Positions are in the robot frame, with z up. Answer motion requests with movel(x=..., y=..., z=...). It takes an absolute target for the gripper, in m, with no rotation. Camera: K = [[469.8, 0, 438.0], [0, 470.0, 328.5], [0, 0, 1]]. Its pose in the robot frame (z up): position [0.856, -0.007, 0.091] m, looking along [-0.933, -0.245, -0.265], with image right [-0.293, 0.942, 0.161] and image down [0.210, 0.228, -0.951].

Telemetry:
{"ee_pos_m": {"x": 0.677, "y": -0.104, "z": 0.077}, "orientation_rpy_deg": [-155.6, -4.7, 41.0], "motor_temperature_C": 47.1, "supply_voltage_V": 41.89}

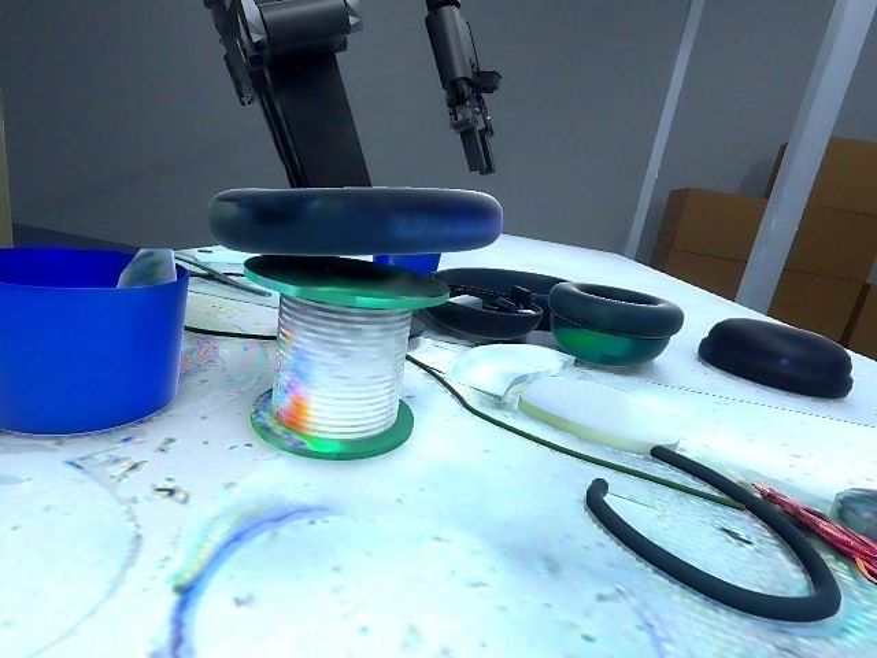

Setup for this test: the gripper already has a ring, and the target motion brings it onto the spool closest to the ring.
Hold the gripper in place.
movel(x=0.677, y=-0.104, z=0.077)
